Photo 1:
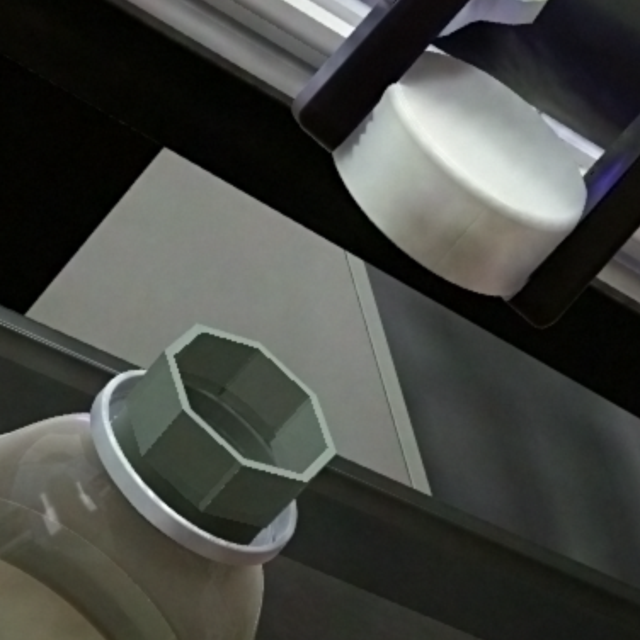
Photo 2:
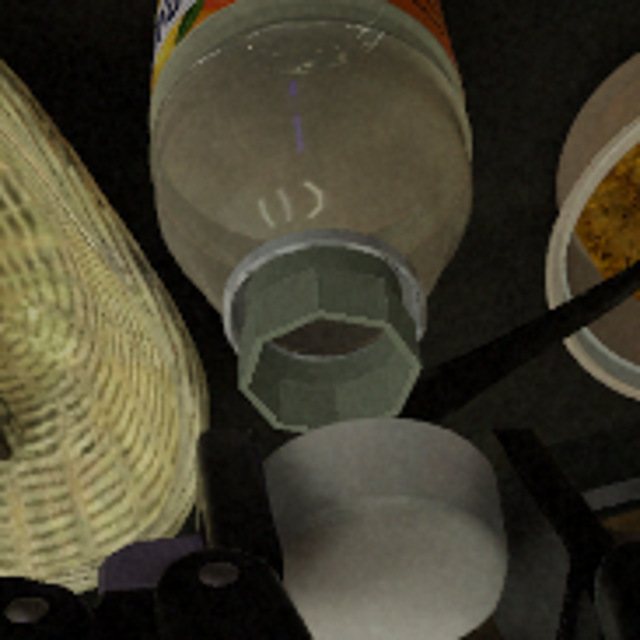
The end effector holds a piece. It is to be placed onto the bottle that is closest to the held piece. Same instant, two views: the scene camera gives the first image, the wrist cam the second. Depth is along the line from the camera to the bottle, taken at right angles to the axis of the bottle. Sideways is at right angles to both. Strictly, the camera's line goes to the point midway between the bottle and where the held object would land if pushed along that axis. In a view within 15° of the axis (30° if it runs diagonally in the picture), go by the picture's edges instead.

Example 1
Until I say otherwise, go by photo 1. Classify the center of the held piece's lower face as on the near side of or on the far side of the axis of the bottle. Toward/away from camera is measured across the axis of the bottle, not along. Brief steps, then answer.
Photo 1: leading end at (431, 204), bottle at (252, 401)
Photo 2: leading end at (370, 506), bottle at (330, 378)
Let g be the gap along the axis, d the offset away from photo 1's camera, and s the offset to the right in photo 1
s ≈ 0.0 mm
In photo 1 it looks 36.3 mm out along the axis: 0.86 g + 0.52 d = 36.3
In photo 2 it looks 17.1 mm out along the axis: 0.72 g - 0.66 d + 0.21 s = 17.1
Solving: g = 34.9 mm, d = 12.1 mm
Final answer: Far side
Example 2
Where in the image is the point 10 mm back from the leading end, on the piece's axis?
(475, 154)
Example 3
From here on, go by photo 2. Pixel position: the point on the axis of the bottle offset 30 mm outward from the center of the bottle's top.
(345, 531)
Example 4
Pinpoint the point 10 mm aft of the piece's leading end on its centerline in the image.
(376, 566)
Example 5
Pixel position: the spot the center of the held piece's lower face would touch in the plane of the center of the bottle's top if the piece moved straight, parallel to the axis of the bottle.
(349, 322)
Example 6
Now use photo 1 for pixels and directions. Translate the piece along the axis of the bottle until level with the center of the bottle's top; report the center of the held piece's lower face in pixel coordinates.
(282, 368)
